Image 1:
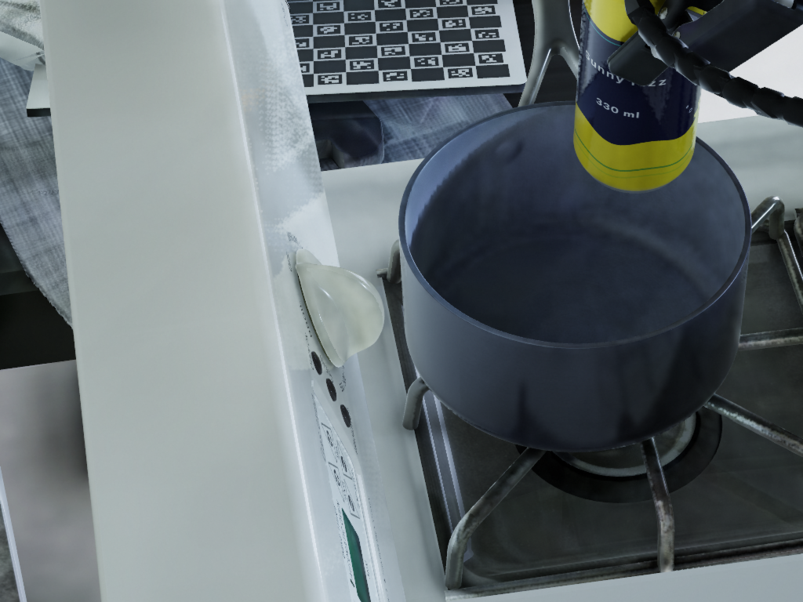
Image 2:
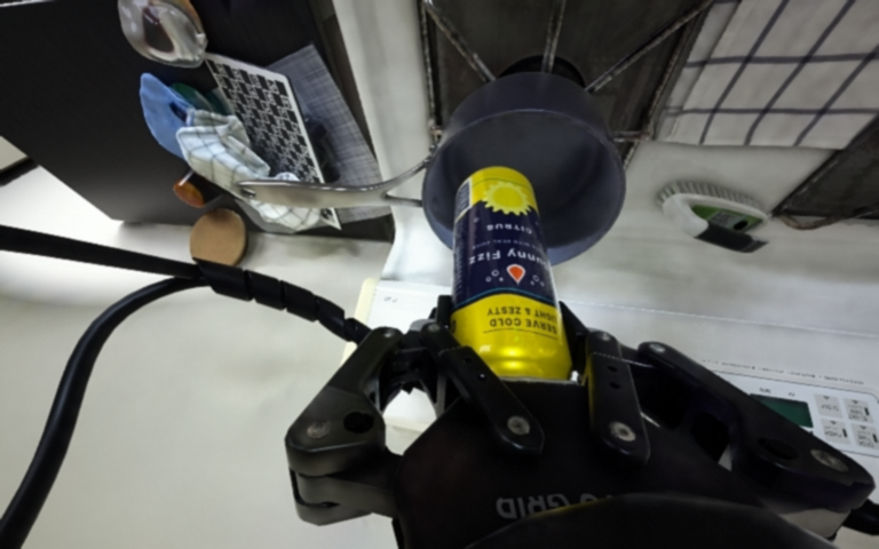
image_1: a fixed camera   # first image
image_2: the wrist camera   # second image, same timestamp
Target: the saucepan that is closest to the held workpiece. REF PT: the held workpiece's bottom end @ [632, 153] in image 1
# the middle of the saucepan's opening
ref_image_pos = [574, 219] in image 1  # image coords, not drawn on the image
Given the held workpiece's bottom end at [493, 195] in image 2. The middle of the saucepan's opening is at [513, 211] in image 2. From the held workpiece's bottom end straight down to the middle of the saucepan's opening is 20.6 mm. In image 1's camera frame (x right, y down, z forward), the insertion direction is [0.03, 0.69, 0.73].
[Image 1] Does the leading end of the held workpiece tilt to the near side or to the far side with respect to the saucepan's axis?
far side

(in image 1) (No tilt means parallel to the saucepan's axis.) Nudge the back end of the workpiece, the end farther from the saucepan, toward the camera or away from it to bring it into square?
Away from it

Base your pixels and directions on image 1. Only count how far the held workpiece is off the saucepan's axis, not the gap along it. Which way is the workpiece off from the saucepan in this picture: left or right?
right

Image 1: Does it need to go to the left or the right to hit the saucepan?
left

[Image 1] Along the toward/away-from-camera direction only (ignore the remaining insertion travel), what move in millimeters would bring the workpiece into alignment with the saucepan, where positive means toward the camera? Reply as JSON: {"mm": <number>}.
{"mm": 24.6}

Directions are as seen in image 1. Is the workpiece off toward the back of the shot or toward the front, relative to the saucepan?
Toward the back

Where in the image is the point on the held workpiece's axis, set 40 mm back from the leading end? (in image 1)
[637, 98]

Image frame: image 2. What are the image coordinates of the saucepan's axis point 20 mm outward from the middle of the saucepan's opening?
[512, 226]

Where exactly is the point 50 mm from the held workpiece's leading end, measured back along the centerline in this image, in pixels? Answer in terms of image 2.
[497, 243]

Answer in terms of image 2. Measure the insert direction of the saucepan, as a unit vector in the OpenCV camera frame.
[0.20, -0.79, 0.58]

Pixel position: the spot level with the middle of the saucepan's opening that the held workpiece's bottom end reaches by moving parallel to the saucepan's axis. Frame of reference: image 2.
[495, 179]

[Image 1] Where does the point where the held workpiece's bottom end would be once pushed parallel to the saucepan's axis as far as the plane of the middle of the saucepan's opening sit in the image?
[631, 184]
